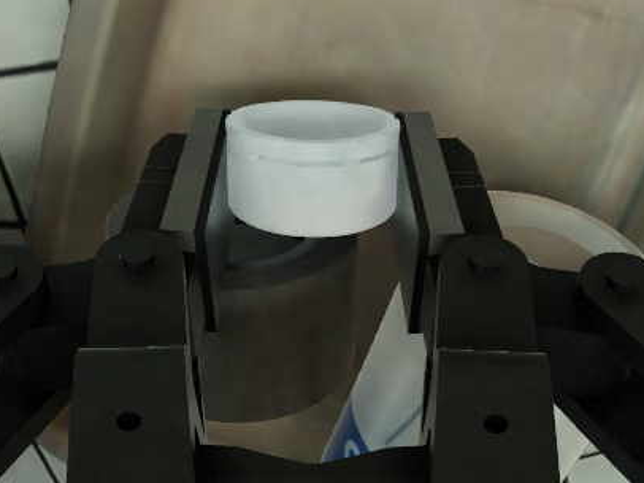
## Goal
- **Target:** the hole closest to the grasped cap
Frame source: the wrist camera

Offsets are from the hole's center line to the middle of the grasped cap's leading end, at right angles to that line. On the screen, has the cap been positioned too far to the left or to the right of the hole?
It has been positioned too far to the right.

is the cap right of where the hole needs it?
yes

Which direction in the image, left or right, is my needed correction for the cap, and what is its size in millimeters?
Left, 15.1 mm

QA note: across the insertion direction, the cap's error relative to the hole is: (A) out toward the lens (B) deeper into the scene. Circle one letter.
A

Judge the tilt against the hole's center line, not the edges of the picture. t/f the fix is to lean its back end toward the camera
true
